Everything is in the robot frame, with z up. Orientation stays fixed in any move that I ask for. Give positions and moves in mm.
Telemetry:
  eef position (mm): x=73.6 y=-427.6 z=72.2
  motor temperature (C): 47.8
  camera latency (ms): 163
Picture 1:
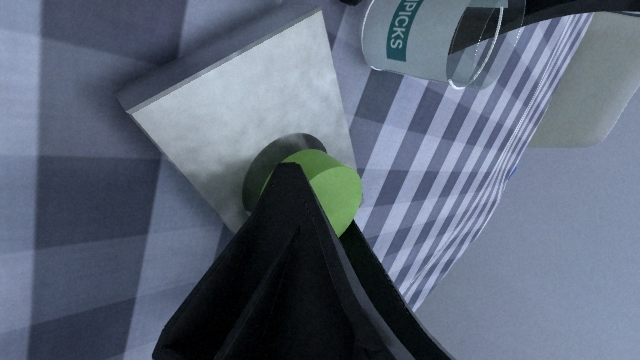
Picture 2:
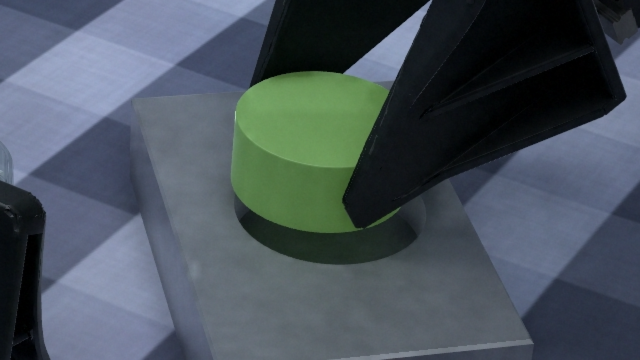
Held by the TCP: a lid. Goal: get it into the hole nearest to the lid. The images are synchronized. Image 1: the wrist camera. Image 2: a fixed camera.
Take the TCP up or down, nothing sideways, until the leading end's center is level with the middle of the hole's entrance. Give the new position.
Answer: x=73.6 y=-427.6 z=68.5
